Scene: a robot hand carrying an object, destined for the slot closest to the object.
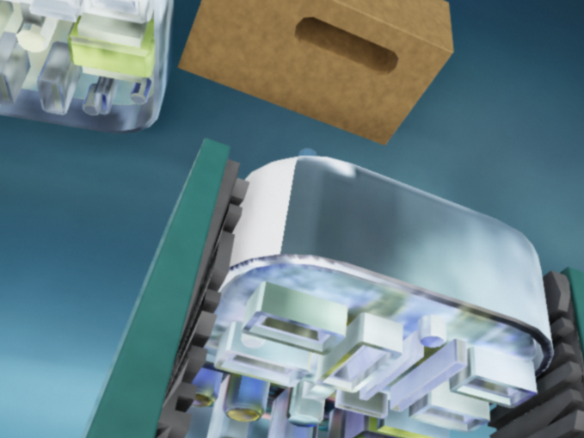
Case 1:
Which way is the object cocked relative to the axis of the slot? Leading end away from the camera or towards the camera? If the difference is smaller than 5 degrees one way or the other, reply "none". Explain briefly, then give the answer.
Leading end at [344, 164]
50 mm back along its center line: [325, 351]
If it were straight, that would be at [330, 349]
The difference has a component of 1.7 px away from the camera
At about 2.46 px/mm, that's 1.7 / 2.46 = 0.7 mm
Its back end leans asin(0.7 / 50) = 1° that way, so its leading end points towards the camera
=> none
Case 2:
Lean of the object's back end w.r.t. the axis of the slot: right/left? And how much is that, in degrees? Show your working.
Leading end at [344, 164]
50 mm back along its center line: [325, 351]
If it were straight, that would be at [330, 349]
The difference has a component of 5.6 px left
At about 5.11 px/mm, that's 5.6 / 5.11 = 1.1 mm
Its back end leans asin(1.1 / 50) = 1° that way, so its leading end points right
=> 1 degree left
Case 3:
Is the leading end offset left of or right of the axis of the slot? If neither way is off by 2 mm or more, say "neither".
neither
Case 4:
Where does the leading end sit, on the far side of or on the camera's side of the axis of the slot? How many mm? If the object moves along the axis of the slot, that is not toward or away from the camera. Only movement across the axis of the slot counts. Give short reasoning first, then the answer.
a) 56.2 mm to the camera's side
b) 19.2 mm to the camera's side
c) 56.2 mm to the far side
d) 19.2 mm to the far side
Leading end at [344, 164], slot at [347, 47]
Gap along the axis ≈ 22.0 mm
Pushed straight in, it lands at [348, 105]
Its miss has a component of 58.1 px away from the camera
Scale that way ≈ 3.03 px/mm
Offset = 58.1 / 3.03 = 19.2 mm
=> d
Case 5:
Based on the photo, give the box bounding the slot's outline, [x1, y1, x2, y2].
[294, 17, 398, 75]
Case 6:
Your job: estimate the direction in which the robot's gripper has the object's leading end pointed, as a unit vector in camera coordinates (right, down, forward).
[0.04, -0.74, 0.67]
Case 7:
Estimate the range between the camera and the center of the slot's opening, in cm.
16.7 cm
